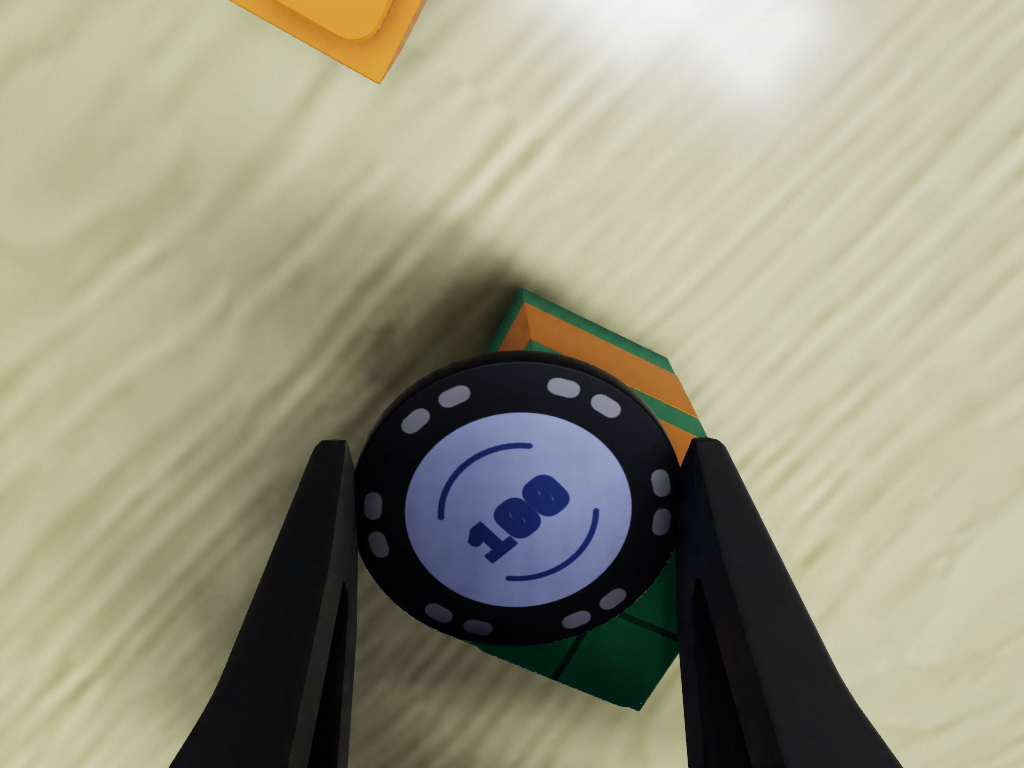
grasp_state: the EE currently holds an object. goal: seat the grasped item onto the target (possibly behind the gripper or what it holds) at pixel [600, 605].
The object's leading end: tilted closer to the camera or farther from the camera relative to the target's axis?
closer

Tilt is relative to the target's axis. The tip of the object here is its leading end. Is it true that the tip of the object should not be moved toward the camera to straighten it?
Yes

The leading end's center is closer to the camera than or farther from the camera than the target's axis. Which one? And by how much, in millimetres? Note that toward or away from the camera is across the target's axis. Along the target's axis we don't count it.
18.0 mm closer

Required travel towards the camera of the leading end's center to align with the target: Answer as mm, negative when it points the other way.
-18.0
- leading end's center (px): [516, 499]
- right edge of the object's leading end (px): [679, 475]
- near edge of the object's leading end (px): [491, 351]
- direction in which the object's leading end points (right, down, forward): [-0.04, -0.42, 0.91]
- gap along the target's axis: 1.4 mm
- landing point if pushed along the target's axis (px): [516, 494]
